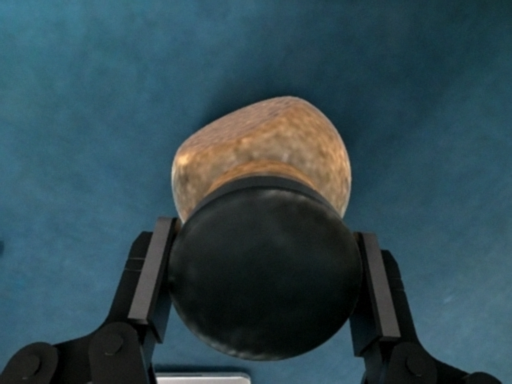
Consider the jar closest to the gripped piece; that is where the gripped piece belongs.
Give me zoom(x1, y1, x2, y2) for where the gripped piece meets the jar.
zoom(120, 134, 370, 384)
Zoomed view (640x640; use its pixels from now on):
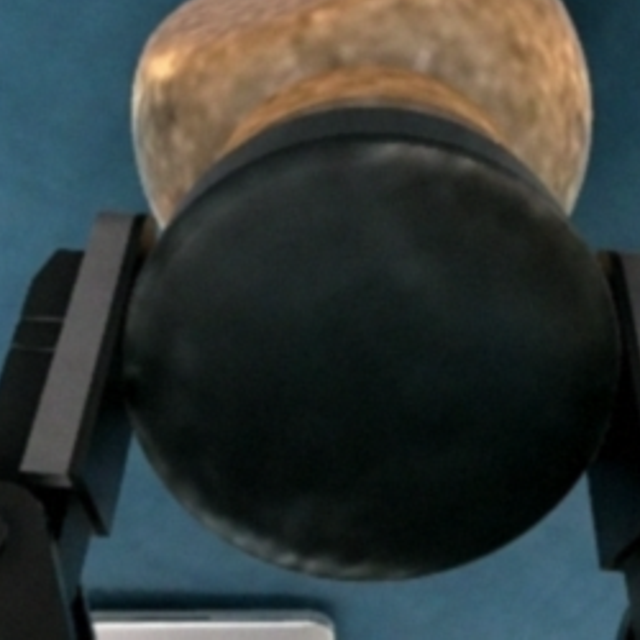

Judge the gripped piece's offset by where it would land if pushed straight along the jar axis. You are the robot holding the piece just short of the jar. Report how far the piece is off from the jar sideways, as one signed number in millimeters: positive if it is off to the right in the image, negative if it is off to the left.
-0.9 mm

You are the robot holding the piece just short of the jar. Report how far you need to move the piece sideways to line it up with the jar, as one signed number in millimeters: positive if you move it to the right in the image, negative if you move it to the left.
+0.9 mm

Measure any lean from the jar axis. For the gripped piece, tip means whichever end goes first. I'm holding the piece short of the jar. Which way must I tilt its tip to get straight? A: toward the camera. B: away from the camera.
A

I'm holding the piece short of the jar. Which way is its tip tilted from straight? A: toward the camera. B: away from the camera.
B

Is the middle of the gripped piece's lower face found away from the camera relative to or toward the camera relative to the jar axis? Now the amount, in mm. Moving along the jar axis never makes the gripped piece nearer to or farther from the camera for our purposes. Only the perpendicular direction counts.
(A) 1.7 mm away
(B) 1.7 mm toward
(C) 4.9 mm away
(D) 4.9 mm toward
C

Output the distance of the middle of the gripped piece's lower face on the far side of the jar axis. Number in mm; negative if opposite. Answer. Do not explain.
+4.9

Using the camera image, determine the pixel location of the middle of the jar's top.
(370, 258)

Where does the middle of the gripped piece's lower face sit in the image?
(367, 321)

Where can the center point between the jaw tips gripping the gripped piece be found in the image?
(371, 271)

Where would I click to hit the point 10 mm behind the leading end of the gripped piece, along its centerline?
(369, 356)

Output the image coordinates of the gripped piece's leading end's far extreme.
(379, 508)

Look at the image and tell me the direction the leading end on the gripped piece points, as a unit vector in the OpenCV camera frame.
[0.00, -0.27, 0.96]

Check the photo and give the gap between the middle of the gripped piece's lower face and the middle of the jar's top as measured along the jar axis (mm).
9.1

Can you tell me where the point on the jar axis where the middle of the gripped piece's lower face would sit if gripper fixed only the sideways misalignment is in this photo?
(372, 293)

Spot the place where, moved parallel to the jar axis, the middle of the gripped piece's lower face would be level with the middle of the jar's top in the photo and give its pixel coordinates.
(365, 285)
